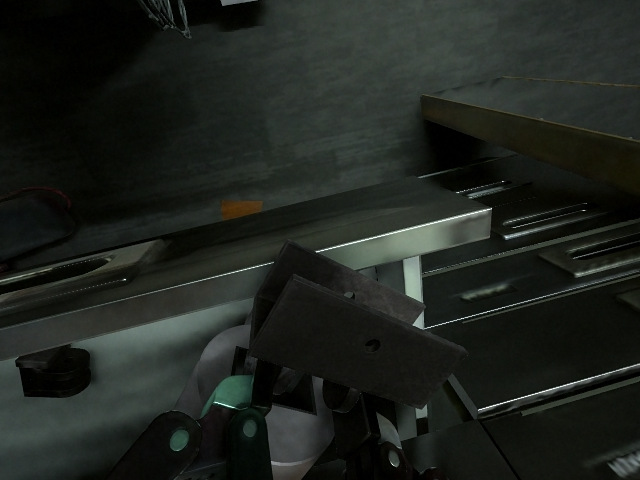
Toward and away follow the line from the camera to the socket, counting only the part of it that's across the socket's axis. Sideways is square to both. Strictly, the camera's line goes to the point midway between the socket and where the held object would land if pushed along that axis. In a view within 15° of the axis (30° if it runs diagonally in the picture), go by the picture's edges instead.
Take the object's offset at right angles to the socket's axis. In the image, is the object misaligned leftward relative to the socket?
No

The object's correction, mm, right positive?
-12.3 mm

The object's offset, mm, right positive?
12.3 mm

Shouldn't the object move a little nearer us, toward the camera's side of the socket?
No

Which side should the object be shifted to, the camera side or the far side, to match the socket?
The far side, 16.8 mm.

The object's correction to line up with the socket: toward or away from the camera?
Away

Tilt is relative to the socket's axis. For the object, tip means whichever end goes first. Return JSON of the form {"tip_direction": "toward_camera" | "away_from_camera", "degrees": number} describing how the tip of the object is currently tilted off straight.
{"tip_direction": "toward_camera", "degrees": 3.3}
